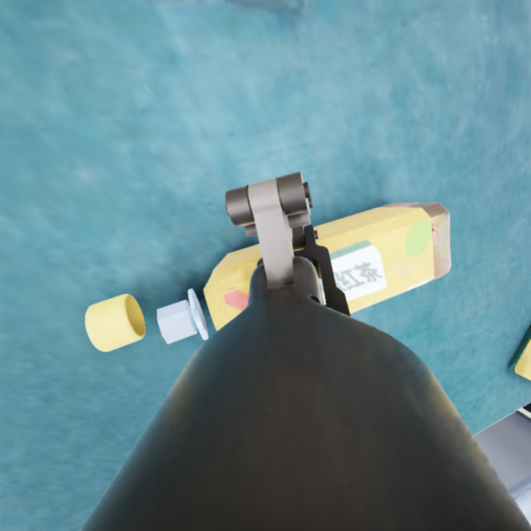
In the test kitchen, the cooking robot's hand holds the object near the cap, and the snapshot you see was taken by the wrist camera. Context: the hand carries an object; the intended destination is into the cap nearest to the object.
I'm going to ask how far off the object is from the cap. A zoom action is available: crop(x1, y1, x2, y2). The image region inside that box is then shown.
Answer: crop(120, 230, 320, 430)
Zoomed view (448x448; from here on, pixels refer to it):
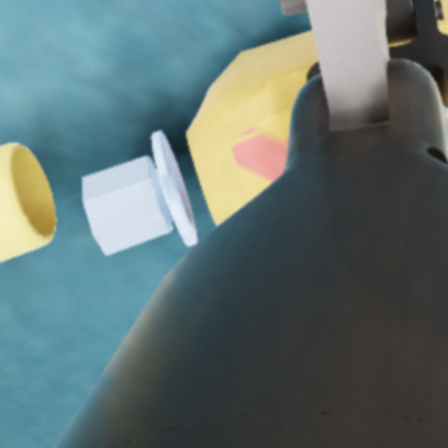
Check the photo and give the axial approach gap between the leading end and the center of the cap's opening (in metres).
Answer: 0.0121 m
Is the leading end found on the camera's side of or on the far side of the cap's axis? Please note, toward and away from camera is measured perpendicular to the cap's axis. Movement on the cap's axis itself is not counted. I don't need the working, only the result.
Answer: far side
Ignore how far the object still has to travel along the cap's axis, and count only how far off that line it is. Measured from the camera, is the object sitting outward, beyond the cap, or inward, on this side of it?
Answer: Outward
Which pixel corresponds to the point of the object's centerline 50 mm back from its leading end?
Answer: (267, 155)
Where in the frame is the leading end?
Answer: (97, 215)
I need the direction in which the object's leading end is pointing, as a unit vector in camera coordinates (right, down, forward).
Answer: [-0.93, 0.31, -0.21]
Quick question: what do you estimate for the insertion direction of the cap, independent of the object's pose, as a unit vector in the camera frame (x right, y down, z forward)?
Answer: [-0.93, 0.32, -0.19]
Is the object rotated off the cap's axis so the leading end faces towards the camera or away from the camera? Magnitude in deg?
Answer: towards, 1 degree
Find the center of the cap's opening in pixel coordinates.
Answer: (34, 191)
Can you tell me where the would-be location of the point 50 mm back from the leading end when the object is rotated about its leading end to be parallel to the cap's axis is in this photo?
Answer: (266, 153)
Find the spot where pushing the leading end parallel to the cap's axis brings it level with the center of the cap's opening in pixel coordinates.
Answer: (53, 231)
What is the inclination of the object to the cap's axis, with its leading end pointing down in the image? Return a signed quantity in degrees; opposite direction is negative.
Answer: -1
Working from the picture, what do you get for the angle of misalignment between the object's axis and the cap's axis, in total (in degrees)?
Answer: 1 degree
